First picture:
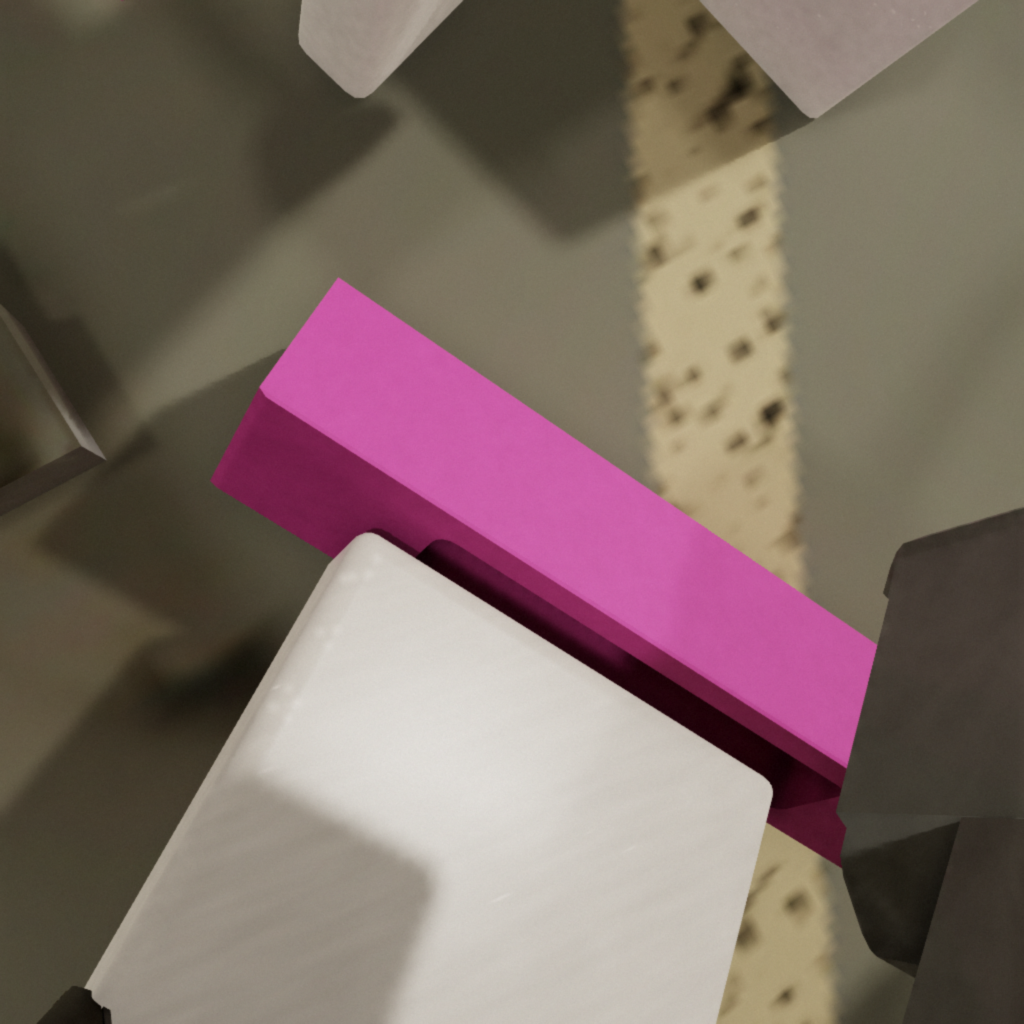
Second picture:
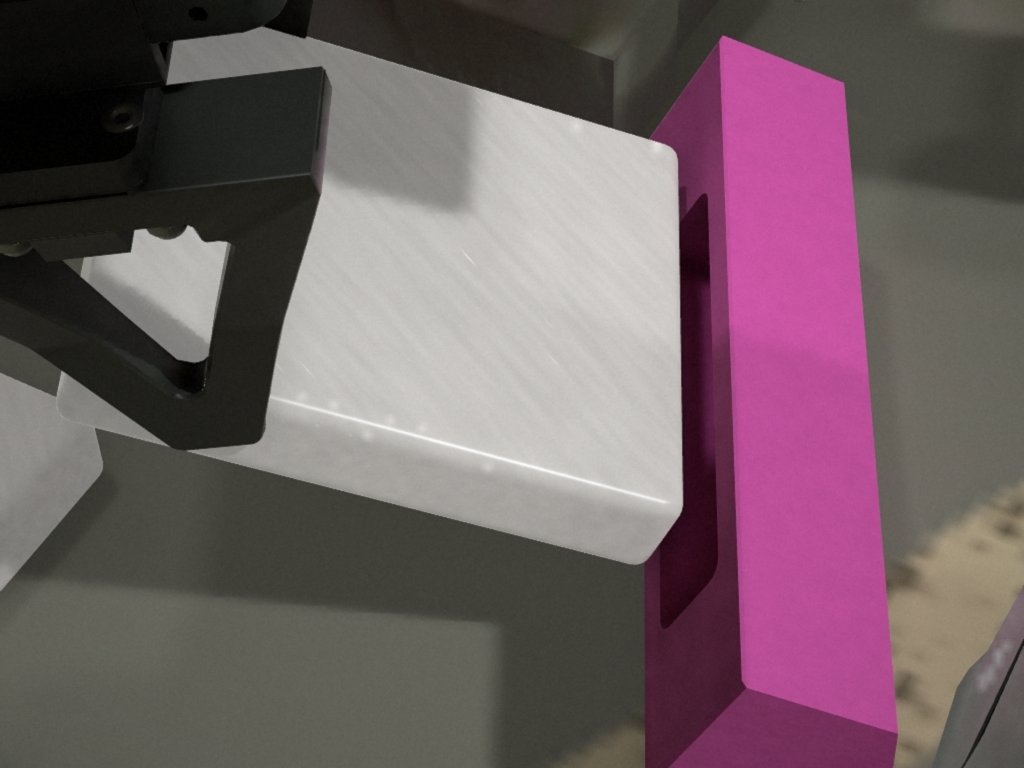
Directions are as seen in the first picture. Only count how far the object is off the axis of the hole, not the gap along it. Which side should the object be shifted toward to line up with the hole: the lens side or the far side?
the far side

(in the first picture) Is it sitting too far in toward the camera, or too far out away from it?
Too far in toward the camera

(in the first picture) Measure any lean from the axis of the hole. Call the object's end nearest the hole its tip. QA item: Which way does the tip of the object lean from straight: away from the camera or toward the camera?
The tip leans 4.2° toward the camera.

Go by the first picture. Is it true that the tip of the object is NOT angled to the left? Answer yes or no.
yes

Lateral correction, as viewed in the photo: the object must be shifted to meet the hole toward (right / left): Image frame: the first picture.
Right
